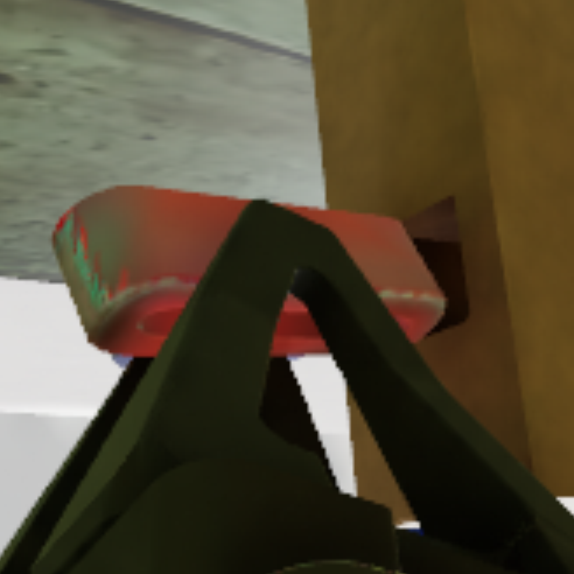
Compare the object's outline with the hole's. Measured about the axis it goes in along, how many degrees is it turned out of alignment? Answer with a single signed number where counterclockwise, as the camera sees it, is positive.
+24 degrees
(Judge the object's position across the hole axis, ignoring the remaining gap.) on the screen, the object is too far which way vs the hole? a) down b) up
a
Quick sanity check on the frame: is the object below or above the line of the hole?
Below
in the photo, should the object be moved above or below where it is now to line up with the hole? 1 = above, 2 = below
1
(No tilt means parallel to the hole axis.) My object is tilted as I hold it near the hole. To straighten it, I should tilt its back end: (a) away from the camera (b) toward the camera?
a
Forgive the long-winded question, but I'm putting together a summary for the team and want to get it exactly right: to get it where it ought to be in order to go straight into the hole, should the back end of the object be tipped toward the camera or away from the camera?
Away
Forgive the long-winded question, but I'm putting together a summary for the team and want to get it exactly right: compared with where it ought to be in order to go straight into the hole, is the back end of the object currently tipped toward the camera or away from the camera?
Toward
